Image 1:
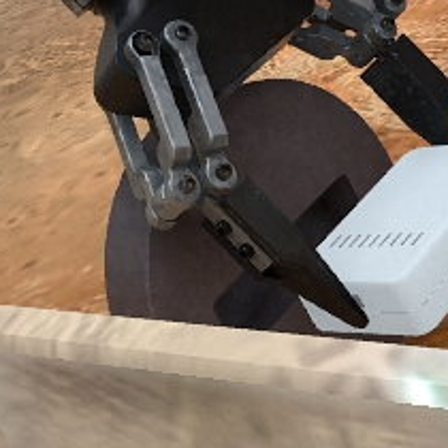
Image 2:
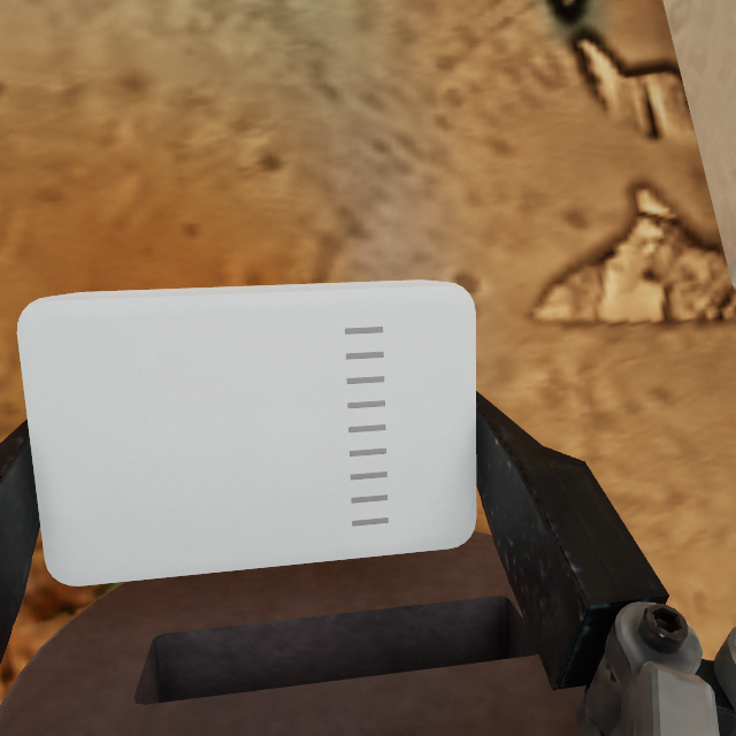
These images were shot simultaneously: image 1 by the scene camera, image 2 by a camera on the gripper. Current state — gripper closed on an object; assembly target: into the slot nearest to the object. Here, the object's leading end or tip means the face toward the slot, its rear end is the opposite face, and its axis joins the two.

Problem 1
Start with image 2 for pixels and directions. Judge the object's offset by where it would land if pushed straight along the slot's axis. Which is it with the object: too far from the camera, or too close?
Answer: Too close to the camera, 1.0 mm.
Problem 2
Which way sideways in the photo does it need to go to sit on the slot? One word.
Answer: right
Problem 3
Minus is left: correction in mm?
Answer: 13.0 mm
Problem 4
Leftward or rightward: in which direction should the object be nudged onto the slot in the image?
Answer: Rightward
